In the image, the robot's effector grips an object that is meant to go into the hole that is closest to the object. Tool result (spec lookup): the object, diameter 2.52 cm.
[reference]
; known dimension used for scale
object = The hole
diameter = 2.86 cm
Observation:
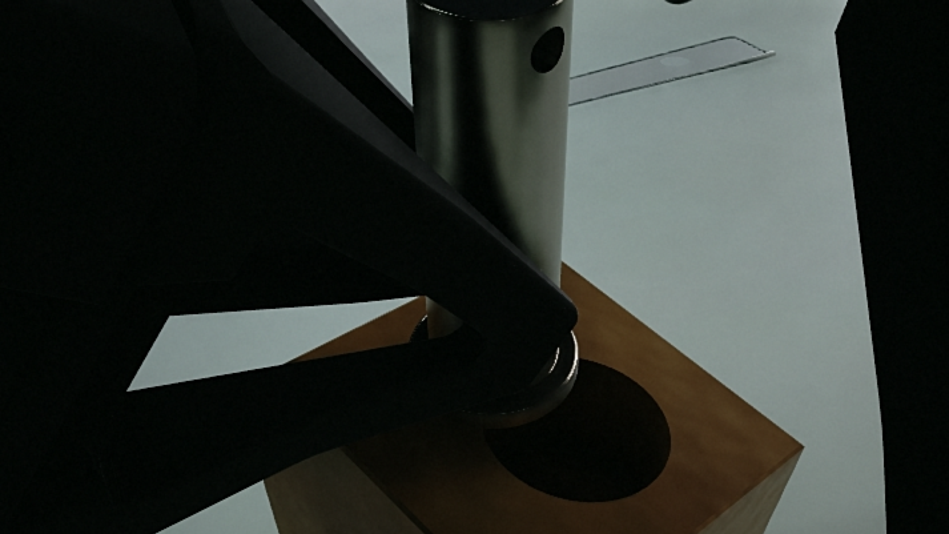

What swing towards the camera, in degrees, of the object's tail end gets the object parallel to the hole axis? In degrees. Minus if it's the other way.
-5

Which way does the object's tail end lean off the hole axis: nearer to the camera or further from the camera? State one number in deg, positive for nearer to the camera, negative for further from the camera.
5
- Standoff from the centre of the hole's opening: 4.6 mm
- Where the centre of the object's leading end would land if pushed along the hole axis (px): (489, 385)

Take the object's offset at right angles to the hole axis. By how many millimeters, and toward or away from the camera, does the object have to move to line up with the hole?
3.7 mm toward the camera.

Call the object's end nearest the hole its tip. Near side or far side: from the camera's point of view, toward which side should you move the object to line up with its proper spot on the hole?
Near side
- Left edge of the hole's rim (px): (482, 402)
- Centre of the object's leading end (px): (493, 364)
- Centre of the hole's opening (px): (576, 425)
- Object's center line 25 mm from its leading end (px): (492, 239)

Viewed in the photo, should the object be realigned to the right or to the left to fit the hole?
Right

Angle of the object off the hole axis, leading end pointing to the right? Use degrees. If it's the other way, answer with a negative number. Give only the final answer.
7

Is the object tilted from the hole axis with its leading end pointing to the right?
Yes
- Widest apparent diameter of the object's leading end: 169 px
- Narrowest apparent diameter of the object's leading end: 126 px
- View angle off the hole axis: 44 degrees
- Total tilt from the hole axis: 9 degrees
